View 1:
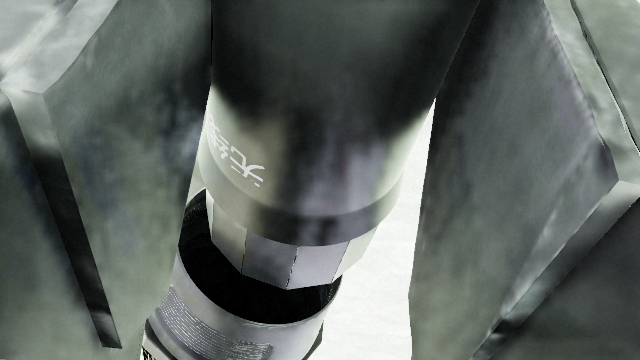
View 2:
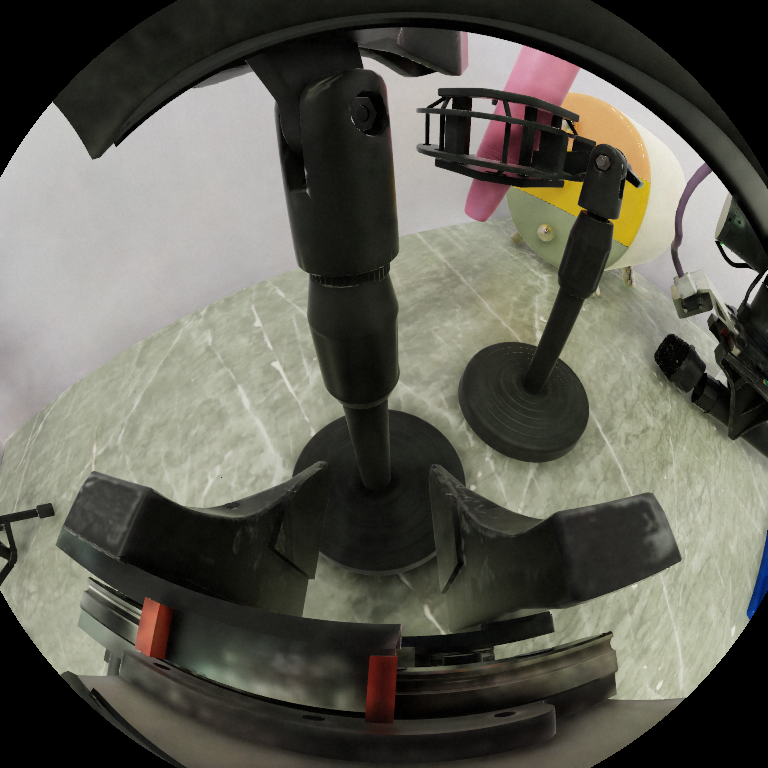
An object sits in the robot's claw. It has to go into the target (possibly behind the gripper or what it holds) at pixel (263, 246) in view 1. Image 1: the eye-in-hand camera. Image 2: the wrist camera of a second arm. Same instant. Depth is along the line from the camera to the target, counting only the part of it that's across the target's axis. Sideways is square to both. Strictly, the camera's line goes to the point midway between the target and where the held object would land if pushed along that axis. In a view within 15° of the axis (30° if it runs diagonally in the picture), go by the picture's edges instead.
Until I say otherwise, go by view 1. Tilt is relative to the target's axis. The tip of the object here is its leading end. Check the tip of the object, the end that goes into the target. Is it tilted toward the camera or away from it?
Away from it
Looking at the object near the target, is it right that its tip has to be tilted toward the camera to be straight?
Yes
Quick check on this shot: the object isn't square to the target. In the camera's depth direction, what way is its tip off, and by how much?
Away from the camera, 11°
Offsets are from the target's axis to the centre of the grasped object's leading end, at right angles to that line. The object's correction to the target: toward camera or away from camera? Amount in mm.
Toward camera, 4 mm.
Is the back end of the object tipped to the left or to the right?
left
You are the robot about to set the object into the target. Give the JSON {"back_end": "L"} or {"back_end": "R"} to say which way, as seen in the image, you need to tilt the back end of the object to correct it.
{"back_end": "R"}
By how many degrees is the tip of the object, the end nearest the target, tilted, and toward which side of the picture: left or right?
10° to the right
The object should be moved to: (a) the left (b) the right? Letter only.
a
